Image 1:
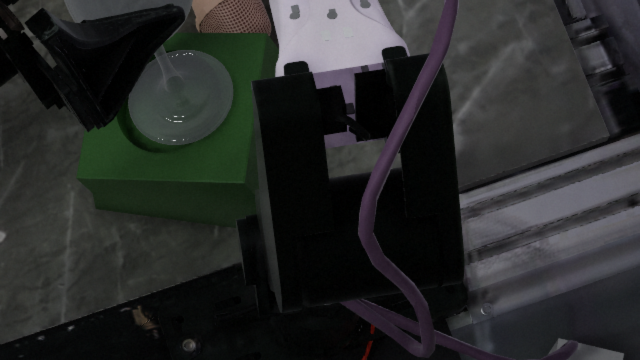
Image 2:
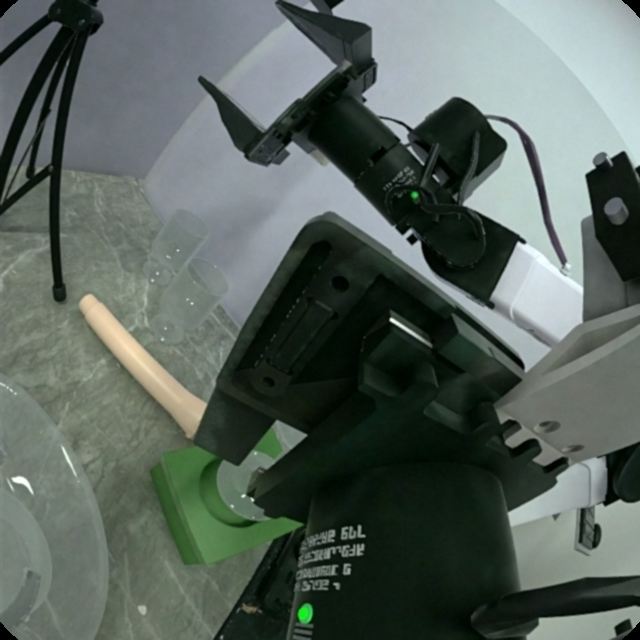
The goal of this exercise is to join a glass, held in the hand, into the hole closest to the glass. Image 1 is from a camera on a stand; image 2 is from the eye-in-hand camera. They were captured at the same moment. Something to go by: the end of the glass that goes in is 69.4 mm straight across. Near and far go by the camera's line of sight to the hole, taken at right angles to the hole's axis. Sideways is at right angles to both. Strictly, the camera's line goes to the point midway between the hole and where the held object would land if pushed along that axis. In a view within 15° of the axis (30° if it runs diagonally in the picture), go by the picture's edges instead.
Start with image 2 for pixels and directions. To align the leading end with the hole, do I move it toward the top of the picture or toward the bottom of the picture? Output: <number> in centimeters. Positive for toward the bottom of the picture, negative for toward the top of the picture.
+0.50
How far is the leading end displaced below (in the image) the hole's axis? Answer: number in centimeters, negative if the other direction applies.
-0.50
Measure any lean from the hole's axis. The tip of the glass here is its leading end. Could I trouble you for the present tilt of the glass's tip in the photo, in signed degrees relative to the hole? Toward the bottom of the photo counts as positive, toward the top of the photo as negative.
+8°
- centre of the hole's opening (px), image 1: [168, 101]
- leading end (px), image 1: [181, 98]
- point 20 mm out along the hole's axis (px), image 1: [157, 89]
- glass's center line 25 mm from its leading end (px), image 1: [172, 80]
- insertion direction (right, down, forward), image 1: [0.27, 0.34, 0.90]
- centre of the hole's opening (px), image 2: [238, 489]
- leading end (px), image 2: [253, 485]
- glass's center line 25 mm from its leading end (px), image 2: [264, 475]
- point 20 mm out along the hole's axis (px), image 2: [244, 485]
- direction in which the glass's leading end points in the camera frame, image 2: [-0.51, 0.72, 0.48]
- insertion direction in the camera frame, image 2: [-0.49, 0.63, 0.60]
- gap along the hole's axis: 0.82 cm
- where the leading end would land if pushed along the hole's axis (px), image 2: [250, 486]
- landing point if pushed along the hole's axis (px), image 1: [185, 103]
